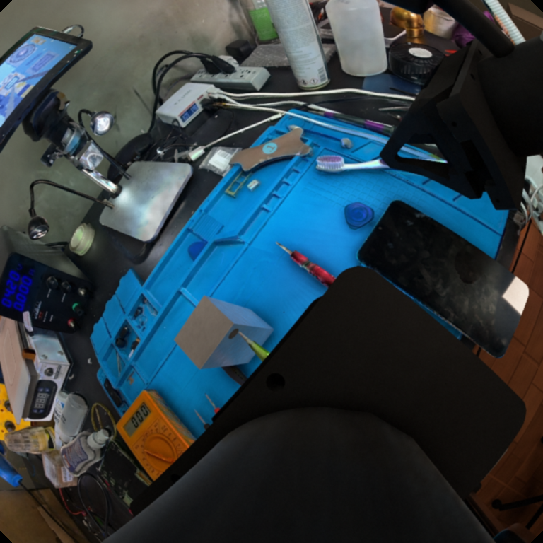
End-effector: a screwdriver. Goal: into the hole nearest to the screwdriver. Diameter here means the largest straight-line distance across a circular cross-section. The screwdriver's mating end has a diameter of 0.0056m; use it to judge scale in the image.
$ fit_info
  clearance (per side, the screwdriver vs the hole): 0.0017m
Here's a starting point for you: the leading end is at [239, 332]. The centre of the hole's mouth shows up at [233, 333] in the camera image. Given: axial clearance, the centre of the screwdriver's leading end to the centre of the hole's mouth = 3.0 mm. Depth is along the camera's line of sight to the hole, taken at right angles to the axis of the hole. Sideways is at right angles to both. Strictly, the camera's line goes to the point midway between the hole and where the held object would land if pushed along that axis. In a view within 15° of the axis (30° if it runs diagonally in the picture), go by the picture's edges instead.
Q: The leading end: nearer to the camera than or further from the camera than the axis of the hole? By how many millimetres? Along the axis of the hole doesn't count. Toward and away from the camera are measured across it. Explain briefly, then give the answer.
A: Leading end at [239, 332], hole at [233, 333]
Gap along the axis ≈ 3.0 mm
Pushed straight in, it lands at [235, 329]
Its miss has a component of 1.6 px nearer to the camera
Scale that way ≈ 0.61 px/mm
Offset = 1.6 / 0.61 = 2.6 mm
So: 2.6 mm nearer
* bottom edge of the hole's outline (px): [228, 338]
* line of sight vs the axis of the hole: 67 degrees
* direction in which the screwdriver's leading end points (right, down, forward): [-0.72, -0.55, 0.42]
